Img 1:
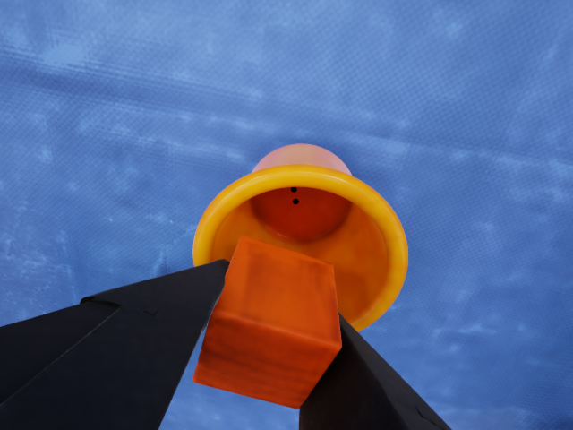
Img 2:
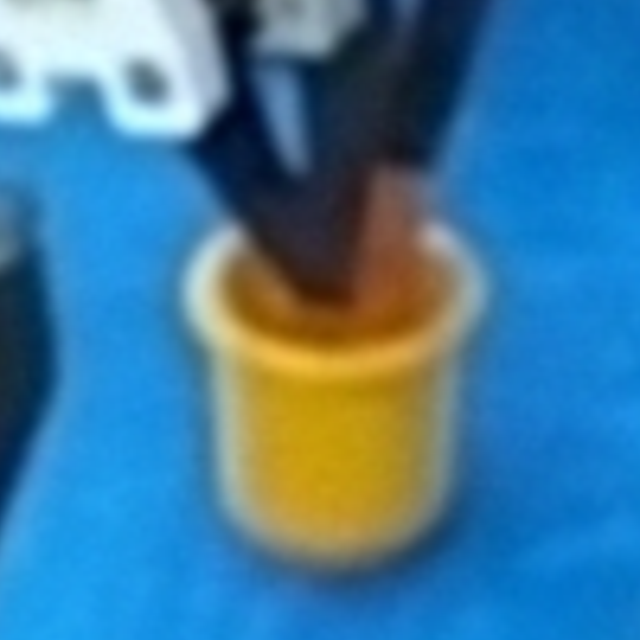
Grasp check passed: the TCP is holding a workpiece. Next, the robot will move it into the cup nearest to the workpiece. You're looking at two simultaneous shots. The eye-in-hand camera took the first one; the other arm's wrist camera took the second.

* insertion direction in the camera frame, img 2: [-0.05, 0.79, 0.61]
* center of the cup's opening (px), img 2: (336, 281)
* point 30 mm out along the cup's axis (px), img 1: (293, 373)
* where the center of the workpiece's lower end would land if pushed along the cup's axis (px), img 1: (275, 278)
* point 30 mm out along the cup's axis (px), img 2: (335, 163)
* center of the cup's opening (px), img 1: (299, 272)
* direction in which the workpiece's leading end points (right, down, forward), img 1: [0.07, -0.49, 0.87]
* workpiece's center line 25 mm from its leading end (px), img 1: (260, 367)
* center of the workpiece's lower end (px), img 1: (274, 281)
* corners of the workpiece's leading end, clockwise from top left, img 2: (310, 250), (422, 274), (392, 343), (275, 318)

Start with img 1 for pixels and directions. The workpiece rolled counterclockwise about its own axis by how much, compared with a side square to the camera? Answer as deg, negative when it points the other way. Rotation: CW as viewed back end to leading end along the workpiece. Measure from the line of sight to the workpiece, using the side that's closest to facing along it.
-10

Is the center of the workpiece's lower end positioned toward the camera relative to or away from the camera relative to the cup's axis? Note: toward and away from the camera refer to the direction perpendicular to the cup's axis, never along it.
away
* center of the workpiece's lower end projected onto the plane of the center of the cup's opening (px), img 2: (350, 300)

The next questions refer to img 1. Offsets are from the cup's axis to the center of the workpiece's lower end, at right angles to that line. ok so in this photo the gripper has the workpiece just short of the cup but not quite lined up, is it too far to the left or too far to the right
too far to the left

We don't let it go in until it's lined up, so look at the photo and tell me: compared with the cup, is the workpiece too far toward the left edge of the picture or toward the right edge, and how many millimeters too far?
Toward the left edge, 6.5 mm
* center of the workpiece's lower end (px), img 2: (350, 295)

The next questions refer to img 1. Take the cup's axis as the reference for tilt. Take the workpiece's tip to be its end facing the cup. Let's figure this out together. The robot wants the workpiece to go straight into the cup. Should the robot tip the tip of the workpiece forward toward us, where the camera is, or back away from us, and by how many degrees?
Back away from us, 4 degrees.

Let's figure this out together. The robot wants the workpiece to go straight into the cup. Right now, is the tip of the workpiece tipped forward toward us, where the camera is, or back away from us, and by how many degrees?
Forward toward us, 4 degrees.
